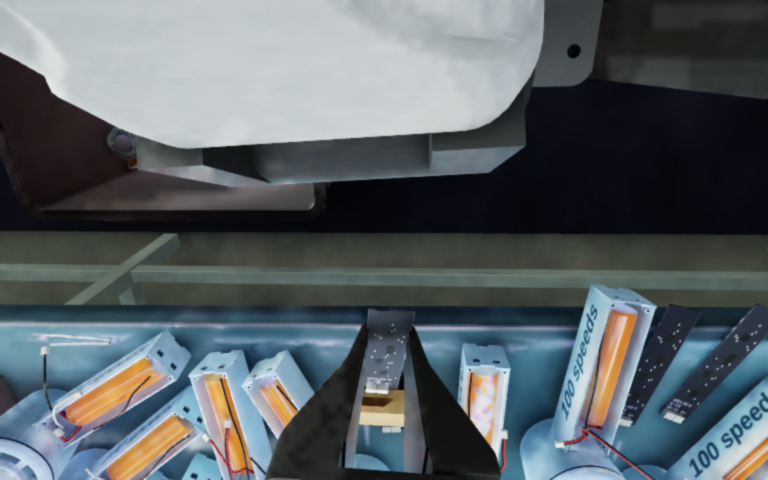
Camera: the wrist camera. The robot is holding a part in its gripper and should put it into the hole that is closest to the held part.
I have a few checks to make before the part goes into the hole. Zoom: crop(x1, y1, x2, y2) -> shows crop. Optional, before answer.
crop(330, 340, 430, 440)
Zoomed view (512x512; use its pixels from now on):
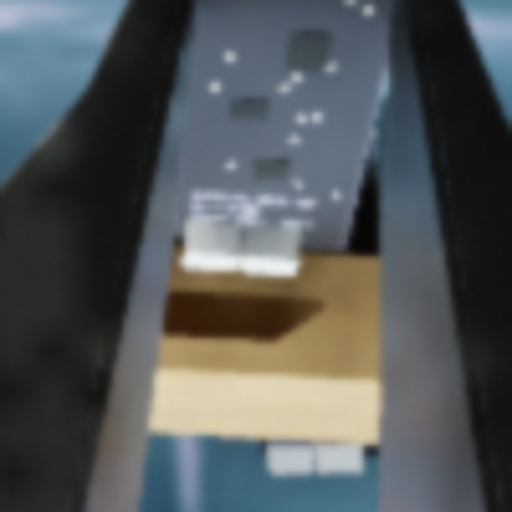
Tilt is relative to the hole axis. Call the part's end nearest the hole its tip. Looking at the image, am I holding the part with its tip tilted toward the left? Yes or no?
Yes
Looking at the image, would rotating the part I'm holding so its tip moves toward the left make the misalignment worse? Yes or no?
Yes
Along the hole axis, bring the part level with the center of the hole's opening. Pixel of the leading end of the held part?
[261, 294]
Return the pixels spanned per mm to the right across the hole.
8.4
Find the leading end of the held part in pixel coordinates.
[258, 255]
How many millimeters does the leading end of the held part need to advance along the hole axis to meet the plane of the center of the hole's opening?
13 mm
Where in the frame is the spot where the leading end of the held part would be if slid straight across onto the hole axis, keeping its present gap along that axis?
[235, 279]
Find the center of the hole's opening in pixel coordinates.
[239, 316]
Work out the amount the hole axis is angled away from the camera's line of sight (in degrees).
18 degrees
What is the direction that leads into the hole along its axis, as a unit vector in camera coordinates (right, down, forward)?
[0.02, 0.63, 0.78]
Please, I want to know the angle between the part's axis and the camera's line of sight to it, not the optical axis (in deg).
19 degrees
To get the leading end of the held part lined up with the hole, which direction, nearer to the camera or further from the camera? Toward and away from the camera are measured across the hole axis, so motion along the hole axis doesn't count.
Nearer
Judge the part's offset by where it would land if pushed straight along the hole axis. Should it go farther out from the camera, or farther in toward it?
Farther in toward the camera, 2 mm.
